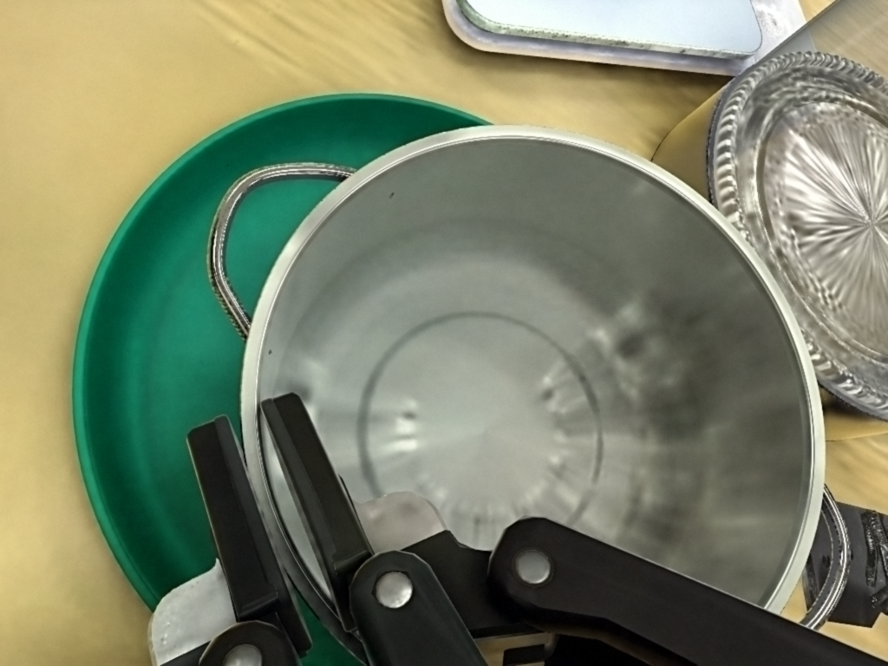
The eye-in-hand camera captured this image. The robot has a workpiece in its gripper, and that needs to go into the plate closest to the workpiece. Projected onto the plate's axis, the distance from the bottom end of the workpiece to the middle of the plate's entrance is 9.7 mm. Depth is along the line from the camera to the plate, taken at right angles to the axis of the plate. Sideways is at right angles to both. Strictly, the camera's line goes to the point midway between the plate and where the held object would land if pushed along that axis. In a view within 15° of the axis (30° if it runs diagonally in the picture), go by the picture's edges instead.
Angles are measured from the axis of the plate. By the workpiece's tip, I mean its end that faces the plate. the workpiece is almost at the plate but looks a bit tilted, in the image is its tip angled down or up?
its tip is angled down.

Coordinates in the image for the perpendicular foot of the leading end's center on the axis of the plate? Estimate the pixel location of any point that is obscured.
[446, 362]

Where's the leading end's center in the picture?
[483, 431]

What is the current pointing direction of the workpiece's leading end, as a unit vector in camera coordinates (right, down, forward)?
[-0.21, 0.29, 0.94]

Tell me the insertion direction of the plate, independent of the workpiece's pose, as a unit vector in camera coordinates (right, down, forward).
[-0.36, 0.28, 0.89]

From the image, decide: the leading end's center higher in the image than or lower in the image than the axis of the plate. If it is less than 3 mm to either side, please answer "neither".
lower

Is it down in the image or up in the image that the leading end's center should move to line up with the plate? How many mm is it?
up, 21.5 mm

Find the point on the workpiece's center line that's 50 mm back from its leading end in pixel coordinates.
[548, 395]

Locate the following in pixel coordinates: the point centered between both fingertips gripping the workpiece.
[256, 441]

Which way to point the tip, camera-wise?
Toward the camera.

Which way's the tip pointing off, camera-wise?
Away from the camera.

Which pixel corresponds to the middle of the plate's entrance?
[434, 370]

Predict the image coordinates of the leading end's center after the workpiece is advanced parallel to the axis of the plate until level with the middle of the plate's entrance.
[469, 436]

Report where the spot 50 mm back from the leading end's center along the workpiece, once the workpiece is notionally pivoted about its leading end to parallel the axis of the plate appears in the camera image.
[585, 395]

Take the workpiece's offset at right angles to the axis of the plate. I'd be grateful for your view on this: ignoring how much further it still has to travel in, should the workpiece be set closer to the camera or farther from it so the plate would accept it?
closer

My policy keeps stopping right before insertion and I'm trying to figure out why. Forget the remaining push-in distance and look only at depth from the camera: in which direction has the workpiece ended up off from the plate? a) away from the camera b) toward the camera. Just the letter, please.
a
